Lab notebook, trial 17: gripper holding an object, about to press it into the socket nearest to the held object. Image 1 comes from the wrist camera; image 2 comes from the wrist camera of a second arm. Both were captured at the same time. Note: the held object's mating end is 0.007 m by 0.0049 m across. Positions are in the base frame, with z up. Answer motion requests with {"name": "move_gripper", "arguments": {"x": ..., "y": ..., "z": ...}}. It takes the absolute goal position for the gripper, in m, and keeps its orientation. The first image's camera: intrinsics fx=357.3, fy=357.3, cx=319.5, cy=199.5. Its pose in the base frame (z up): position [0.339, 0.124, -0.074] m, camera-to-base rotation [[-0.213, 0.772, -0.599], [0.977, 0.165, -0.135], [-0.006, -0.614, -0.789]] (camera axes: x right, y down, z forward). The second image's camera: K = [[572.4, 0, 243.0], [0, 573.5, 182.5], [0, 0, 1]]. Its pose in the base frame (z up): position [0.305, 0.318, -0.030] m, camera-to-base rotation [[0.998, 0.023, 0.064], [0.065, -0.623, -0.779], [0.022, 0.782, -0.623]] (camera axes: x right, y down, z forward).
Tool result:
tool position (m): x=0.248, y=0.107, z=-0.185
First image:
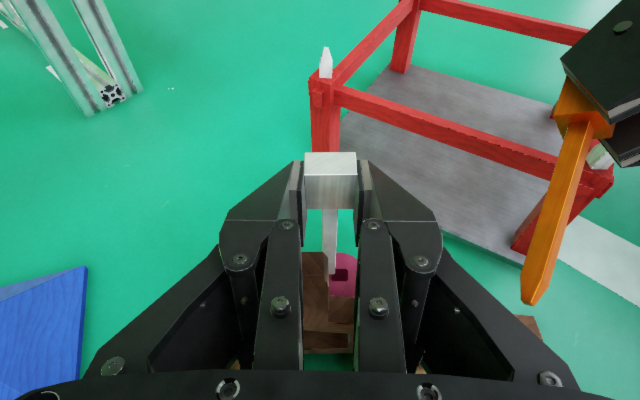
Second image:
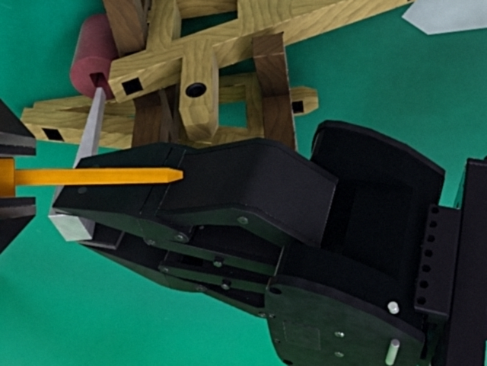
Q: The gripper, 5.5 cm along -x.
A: {"name": "move_gripper", "arguments": {"x": 0.193, "y": 0.107, "z": -0.185}}
